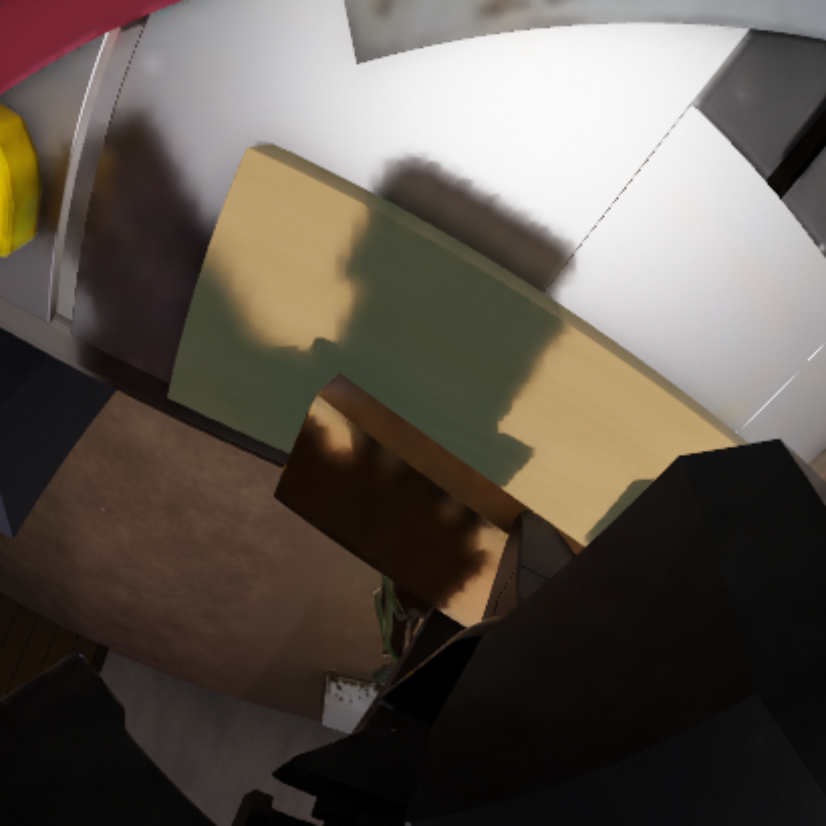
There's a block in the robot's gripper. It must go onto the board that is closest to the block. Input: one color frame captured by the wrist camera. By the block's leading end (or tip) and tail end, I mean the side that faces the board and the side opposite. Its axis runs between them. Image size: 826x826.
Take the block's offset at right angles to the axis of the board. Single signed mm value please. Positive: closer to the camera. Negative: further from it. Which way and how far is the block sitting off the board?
5
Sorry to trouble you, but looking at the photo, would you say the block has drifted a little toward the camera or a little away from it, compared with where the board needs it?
toward
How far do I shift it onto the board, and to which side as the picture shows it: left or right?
26 mm to the right
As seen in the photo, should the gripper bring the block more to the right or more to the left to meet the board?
It should bring it more to the right.
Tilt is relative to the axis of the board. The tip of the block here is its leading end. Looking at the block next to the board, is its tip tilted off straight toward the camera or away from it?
Its tip is tilted off away from the camera.
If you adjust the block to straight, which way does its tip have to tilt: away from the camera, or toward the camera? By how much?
Toward the camera, 14 degrees
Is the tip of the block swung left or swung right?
It's swung right.
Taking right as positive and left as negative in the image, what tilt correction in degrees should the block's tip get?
-16°
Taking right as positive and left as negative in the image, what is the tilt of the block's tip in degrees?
16°
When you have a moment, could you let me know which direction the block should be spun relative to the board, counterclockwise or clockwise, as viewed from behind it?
Clockwise
